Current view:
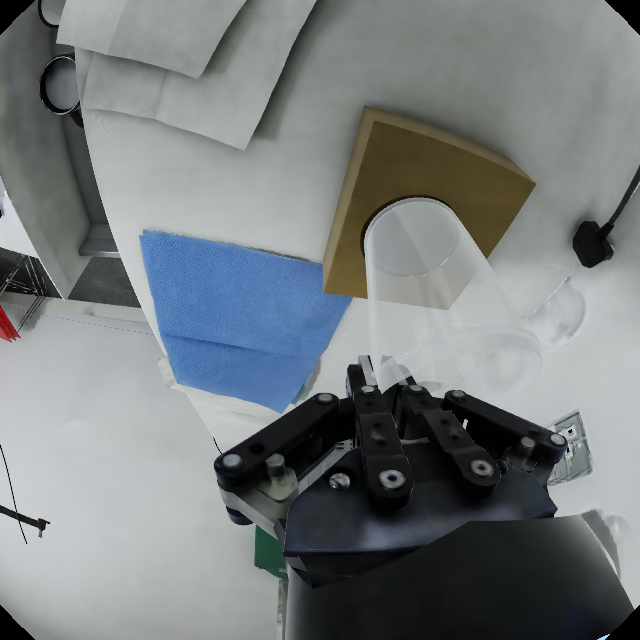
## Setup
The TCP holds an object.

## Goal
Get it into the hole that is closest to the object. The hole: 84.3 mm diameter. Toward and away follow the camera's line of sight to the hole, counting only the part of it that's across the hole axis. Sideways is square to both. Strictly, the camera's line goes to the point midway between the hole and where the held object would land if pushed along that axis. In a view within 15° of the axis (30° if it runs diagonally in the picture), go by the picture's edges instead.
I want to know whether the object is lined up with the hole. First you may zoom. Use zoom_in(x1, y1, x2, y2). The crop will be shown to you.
zoom_in(270, 70, 570, 370)
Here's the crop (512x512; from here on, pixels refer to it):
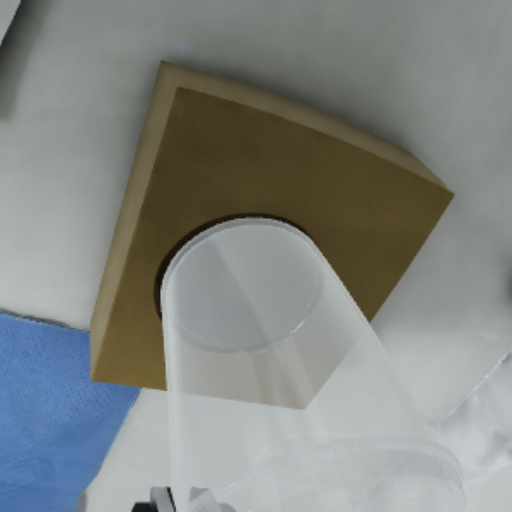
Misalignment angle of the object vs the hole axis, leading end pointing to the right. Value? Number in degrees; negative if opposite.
0
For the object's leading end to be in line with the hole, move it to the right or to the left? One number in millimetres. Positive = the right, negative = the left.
-1
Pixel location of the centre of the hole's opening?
(242, 290)
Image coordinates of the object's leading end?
(244, 289)
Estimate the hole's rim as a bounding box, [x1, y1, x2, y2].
[153, 212, 326, 353]
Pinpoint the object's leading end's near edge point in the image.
(219, 222)
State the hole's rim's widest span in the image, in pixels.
176
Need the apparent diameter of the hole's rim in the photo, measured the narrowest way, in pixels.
136
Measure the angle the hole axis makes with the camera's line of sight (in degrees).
41
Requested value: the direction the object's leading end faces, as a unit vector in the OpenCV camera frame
[0.00, -0.80, 0.60]
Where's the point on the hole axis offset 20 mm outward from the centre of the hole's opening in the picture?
(252, 318)
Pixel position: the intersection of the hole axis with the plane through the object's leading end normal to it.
(243, 292)
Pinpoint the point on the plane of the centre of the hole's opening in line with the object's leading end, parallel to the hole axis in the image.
(244, 288)
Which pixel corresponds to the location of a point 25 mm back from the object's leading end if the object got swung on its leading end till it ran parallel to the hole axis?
(257, 326)
